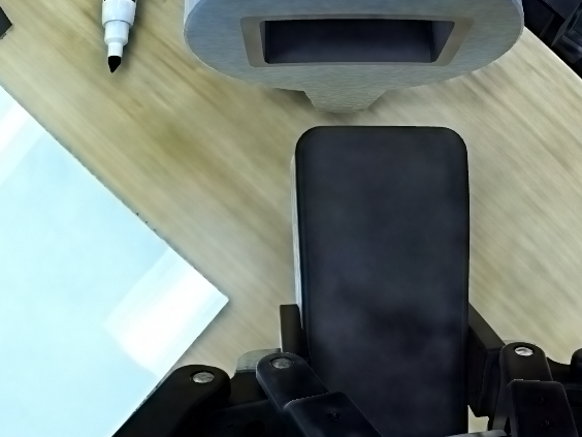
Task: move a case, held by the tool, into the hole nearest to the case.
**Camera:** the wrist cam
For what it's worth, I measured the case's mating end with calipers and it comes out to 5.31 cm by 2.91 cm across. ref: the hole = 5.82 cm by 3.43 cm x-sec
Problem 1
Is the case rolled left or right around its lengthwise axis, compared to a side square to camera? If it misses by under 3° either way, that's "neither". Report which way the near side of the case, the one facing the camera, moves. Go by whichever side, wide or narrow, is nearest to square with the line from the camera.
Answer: right
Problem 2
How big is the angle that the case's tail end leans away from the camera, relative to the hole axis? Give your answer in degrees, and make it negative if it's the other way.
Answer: -2
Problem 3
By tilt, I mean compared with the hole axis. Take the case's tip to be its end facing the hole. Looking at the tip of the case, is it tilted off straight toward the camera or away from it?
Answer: Away
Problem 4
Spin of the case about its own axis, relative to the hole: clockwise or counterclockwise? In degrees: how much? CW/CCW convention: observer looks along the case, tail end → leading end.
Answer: clockwise, 3°
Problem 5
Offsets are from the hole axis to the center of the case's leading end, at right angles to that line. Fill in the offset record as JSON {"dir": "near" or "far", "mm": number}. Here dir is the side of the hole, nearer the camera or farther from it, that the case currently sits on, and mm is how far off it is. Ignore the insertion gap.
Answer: {"dir": "far", "mm": 9.5}
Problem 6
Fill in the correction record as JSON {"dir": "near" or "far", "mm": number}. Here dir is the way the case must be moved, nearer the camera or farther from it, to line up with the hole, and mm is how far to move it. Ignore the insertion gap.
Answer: {"dir": "near", "mm": 9.5}
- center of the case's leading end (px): (375, 134)
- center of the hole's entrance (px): (354, 42)
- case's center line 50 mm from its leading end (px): (380, 295)
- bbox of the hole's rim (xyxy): [255, 21, 459, 64]
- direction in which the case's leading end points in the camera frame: [-0.01, -1.00, 0.07]
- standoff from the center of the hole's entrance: 27.5 mm
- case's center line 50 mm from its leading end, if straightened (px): (379, 294)
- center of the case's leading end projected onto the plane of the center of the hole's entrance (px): (370, 53)
